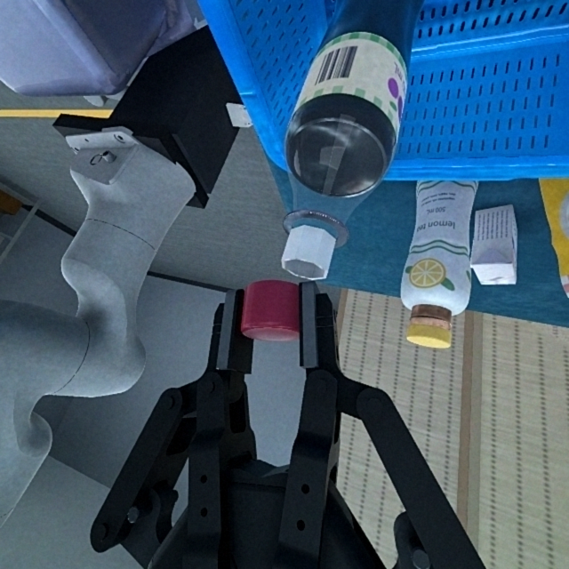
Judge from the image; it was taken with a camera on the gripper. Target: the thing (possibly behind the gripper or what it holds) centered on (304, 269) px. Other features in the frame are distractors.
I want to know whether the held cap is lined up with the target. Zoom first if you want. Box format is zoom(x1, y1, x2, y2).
zoom(200, 210, 370, 380)
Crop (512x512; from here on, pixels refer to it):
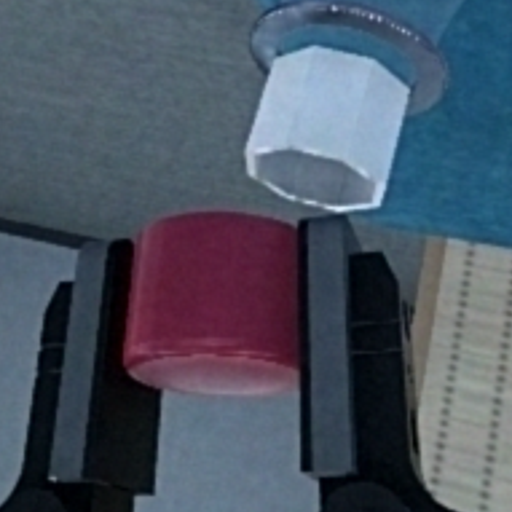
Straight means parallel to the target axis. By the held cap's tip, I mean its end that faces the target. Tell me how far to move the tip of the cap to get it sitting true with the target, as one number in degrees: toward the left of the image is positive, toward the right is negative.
-13.2°
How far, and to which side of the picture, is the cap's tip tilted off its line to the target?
13.2° to the left
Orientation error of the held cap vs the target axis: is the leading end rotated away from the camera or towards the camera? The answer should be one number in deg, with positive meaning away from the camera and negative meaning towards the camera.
7.3
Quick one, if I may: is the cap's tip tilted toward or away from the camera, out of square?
Away
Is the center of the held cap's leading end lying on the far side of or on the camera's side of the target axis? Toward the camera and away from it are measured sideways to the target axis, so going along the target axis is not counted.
far side
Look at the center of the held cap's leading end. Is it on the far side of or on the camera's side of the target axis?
far side
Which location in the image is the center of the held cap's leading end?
(227,250)
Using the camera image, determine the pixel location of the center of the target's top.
(314,179)
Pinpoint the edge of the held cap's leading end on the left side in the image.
(135,243)
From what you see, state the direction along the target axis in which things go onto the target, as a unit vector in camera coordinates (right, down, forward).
[0.28, -0.91, 0.31]
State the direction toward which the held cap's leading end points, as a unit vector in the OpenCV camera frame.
[0.04, -0.91, 0.42]
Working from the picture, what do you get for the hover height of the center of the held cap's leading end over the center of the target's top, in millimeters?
14.3 mm
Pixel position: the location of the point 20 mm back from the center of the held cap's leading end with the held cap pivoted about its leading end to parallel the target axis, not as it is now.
(190,370)
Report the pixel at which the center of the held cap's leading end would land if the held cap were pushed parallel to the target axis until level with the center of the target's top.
(251,171)
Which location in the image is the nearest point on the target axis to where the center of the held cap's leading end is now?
(290,261)
